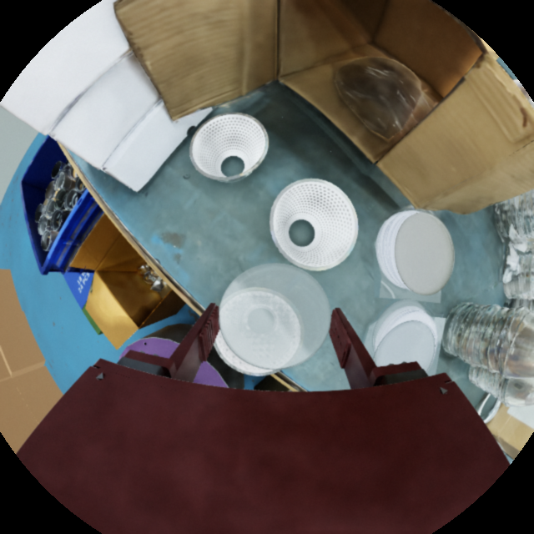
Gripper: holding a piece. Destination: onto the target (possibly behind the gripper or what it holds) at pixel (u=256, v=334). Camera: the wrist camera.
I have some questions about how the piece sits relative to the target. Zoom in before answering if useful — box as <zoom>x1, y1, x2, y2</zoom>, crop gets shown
<zoom>170, 180, 400, 410</zoom>
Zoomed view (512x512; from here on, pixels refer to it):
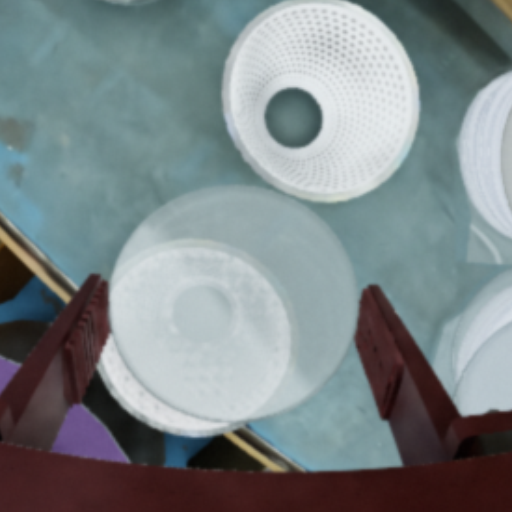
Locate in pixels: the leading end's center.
(233, 311)
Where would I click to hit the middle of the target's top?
(193, 343)
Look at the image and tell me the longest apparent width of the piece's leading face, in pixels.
248
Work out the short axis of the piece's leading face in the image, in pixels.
234
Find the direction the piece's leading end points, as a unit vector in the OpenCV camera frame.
[0.04, -0.06, 1.00]
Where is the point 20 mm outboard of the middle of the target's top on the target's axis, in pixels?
(188, 360)
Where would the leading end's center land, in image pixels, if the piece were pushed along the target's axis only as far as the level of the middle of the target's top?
(233, 305)
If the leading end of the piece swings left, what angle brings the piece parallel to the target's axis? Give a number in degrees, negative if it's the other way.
0
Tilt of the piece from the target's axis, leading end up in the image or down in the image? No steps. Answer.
Up
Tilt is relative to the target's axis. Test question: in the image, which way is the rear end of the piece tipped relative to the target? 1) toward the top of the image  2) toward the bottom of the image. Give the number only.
2
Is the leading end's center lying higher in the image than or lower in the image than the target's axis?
Higher
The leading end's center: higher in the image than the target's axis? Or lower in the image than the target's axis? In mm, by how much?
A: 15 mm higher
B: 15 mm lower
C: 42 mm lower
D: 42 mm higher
A
